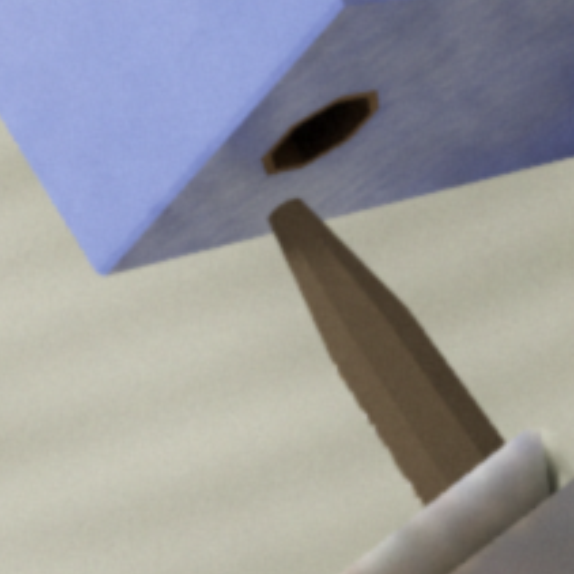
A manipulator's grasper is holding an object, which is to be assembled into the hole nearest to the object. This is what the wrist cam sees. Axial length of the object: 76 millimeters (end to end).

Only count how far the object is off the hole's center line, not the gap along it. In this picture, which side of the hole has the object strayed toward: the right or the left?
It has strayed toward the left.

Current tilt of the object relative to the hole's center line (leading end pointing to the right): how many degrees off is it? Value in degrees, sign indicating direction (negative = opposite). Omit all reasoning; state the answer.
-2

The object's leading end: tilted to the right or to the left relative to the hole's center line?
Left
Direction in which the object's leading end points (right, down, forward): [-0.55, -0.80, 0.24]

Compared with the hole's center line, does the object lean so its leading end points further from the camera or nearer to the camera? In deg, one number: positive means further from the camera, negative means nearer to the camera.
5
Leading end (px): (282, 207)
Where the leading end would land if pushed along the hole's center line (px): (261, 174)
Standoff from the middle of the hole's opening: 3 mm
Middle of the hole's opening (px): (321, 133)
